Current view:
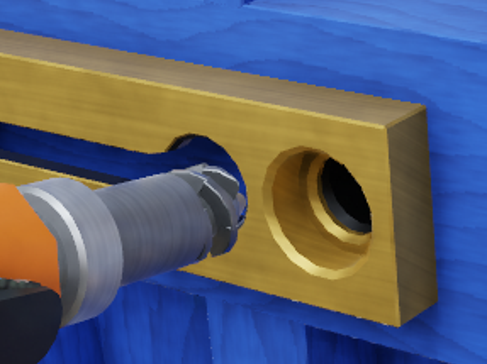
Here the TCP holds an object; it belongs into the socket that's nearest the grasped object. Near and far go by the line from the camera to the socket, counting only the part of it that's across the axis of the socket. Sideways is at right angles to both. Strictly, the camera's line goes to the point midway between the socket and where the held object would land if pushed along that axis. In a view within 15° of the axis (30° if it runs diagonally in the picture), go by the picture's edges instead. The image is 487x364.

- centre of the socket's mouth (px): (318, 212)
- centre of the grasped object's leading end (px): (240, 201)
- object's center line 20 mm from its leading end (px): (136, 230)
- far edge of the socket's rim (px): (278, 233)
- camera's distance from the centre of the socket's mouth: 26.8 cm
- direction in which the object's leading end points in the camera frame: [0.56, -0.14, 0.82]
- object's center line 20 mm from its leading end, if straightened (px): (134, 256)
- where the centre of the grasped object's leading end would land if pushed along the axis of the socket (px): (326, 156)

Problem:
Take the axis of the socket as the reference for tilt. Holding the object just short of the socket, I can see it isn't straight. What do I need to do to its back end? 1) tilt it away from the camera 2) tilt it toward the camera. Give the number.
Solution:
1

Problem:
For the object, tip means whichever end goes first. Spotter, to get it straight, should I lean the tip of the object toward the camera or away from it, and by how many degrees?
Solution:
Toward the camera, 7°

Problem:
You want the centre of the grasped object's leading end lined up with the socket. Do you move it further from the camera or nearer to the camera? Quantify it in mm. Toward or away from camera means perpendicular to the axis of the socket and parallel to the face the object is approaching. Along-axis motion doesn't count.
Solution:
6.5 mm further

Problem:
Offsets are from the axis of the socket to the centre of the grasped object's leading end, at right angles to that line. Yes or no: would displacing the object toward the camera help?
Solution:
No

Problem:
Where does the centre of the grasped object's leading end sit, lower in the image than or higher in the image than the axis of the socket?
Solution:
higher
